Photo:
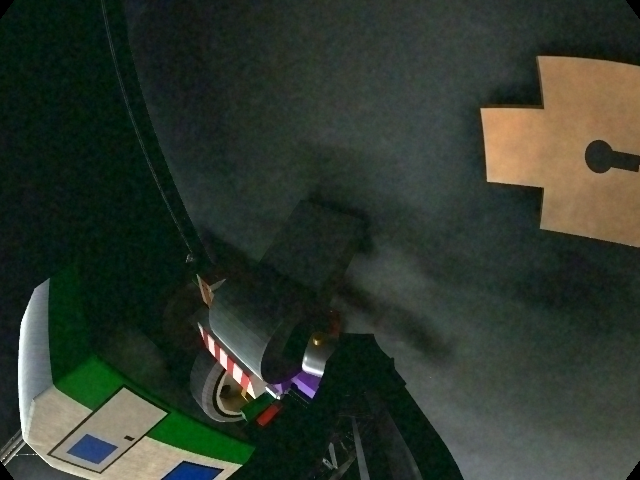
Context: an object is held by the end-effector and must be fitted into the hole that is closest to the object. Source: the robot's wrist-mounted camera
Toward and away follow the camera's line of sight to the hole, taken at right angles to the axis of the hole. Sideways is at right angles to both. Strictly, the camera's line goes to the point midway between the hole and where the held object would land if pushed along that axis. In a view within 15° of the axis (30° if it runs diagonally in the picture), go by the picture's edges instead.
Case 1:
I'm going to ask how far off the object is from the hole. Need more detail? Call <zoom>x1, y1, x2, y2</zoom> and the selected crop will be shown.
<zoom>240, 290, 340, 390</zoom>
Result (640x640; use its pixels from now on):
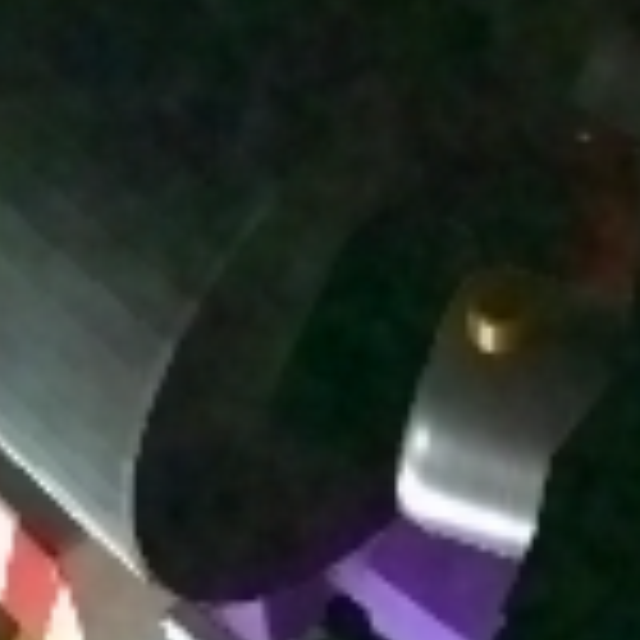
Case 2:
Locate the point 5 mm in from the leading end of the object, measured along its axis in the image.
(511, 410)
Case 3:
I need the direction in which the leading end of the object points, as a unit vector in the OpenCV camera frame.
[-0.95, -0.20, 0.25]
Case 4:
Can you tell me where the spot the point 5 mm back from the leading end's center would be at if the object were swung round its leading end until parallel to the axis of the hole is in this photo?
(497, 428)
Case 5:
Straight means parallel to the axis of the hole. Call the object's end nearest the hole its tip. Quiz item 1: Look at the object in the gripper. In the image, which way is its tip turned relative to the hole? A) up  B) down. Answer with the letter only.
B
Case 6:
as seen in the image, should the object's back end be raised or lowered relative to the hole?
it should be lowered.
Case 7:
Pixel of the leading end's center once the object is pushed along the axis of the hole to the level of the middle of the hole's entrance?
(381, 347)
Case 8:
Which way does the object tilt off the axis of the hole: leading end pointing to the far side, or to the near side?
Near side
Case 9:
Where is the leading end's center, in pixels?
(442, 390)
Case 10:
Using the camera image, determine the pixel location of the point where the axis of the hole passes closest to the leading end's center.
(440, 393)
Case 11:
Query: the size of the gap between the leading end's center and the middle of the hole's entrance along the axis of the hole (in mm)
5.7 mm
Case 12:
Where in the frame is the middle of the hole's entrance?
(379, 350)
